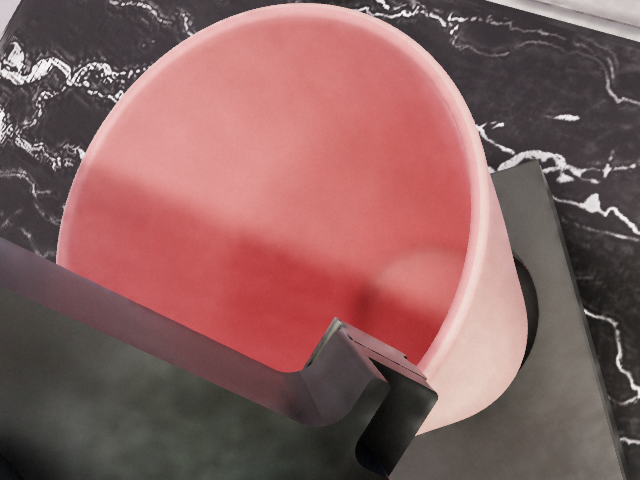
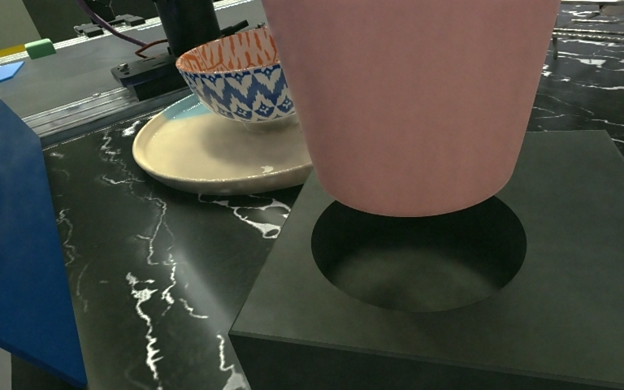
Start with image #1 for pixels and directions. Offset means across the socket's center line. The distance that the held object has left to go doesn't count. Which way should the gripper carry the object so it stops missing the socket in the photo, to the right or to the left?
It should carry it to the left.
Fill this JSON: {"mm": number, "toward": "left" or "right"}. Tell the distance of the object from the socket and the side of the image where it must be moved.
{"mm": 2, "toward": "left"}
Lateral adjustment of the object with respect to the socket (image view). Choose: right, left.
Left
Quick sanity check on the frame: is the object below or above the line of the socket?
Below
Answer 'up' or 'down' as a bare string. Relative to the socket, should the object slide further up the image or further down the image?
up
